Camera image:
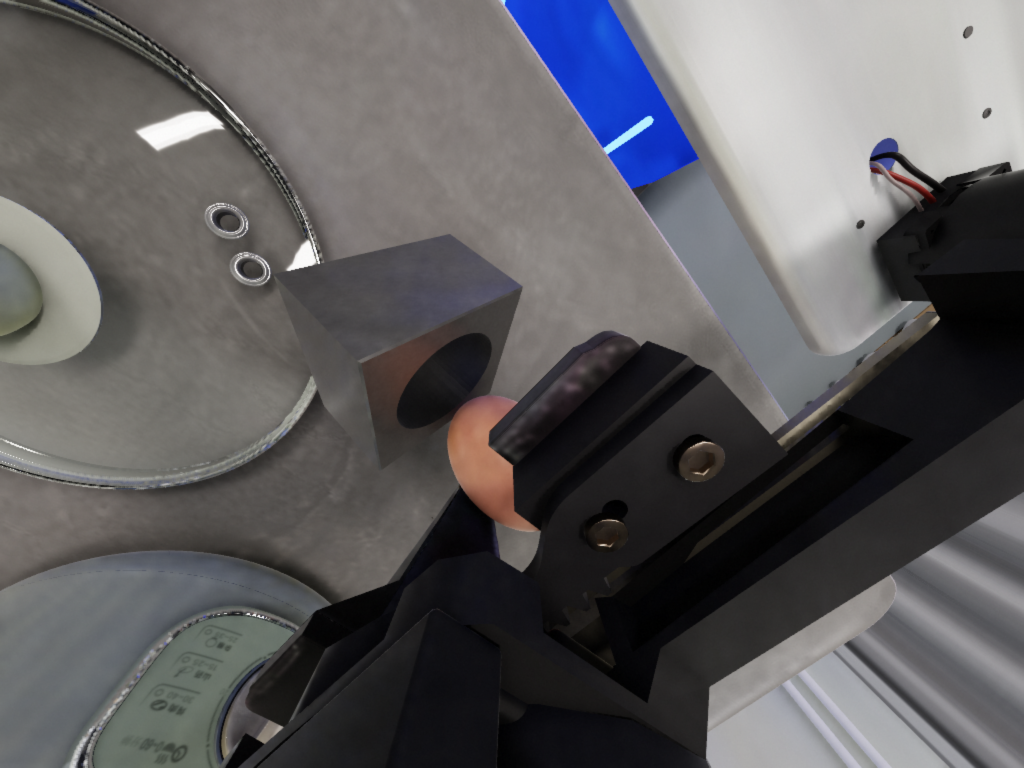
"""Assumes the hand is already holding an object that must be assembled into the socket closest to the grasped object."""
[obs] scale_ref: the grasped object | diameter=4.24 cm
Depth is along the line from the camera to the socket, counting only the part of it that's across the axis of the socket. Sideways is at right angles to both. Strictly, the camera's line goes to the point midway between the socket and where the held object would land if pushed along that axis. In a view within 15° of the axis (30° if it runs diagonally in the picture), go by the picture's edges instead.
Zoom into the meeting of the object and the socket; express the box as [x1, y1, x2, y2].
[300, 260, 530, 490]
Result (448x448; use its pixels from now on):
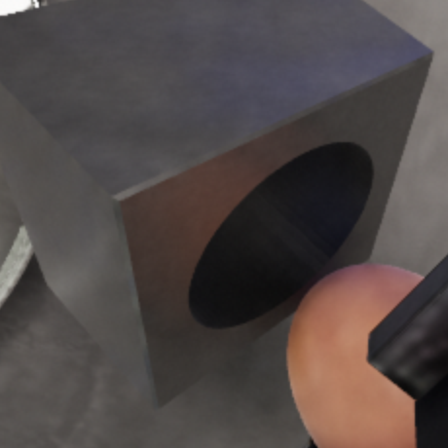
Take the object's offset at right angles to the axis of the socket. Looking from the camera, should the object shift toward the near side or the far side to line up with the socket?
Near side
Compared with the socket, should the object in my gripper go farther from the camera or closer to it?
It should go closer to the camera.
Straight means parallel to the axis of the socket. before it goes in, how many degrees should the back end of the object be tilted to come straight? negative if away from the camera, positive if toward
-4°
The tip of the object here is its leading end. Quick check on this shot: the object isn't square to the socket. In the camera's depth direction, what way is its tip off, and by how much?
Away from the camera, 4°
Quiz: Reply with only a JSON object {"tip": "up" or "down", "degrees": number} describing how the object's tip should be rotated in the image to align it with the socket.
{"tip": "down", "degrees": 8}
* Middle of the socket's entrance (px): (290, 239)
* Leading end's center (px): (323, 285)
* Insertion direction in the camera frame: [-0.73, -0.62, 0.28]
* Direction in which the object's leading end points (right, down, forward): [-0.62, -0.69, 0.37]
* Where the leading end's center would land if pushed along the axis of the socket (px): (321, 282)
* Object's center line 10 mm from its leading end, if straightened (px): (354, 314)
